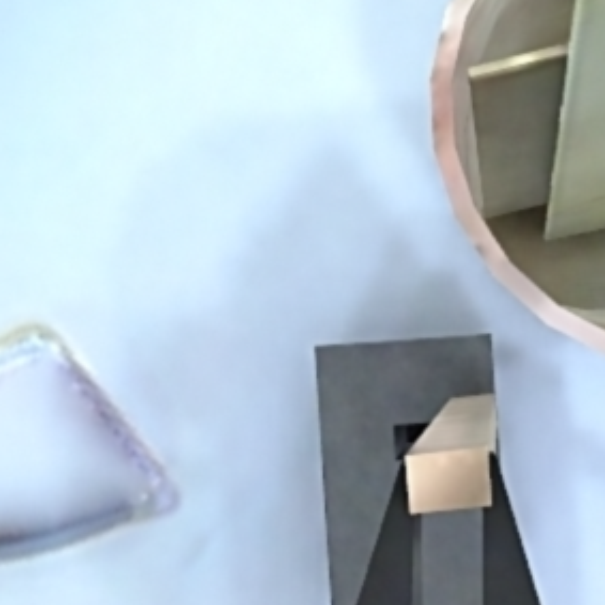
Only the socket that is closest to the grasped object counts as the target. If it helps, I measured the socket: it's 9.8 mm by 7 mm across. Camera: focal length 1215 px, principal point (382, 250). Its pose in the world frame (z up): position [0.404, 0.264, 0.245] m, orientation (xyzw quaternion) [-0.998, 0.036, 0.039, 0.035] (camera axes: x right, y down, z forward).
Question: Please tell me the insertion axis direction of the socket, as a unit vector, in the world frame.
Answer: [0.00, 0.00, -1.00]

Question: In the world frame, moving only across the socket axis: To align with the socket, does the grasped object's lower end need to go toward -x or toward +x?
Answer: -x

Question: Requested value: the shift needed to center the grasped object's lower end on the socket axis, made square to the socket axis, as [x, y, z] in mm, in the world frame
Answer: [-11.4, -5.4, 0.0]

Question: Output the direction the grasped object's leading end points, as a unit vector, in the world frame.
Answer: [0.02, 0.00, -1.00]

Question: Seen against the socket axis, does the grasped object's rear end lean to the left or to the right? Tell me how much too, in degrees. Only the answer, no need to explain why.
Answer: left, 1°

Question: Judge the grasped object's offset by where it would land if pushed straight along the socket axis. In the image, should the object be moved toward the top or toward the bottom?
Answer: Bottom

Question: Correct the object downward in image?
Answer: Yes

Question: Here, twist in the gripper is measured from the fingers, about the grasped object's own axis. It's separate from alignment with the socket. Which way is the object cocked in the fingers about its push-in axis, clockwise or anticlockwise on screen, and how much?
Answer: anticlockwise, 5°

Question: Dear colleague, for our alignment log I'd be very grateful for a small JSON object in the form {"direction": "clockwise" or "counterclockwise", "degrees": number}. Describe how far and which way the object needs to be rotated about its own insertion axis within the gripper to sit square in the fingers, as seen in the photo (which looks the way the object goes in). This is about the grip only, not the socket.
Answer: {"direction": "clockwise", "degrees": 5}

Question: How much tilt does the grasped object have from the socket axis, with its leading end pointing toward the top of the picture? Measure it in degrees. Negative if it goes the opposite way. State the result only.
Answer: 0
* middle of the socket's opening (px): (418, 441)
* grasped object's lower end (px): (474, 411)
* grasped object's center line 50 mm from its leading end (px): (465, 432)
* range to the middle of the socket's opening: 24.4 cm
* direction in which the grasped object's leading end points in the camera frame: [0.10, 0.07, 0.99]

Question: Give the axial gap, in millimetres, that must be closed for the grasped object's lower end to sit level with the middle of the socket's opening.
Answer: Unclear from nearly end-on: probably 0 to 21 mm. A look from the side would help.
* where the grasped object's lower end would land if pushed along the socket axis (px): (474, 410)
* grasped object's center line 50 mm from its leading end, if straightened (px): (472, 432)
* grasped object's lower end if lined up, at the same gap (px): (417, 442)
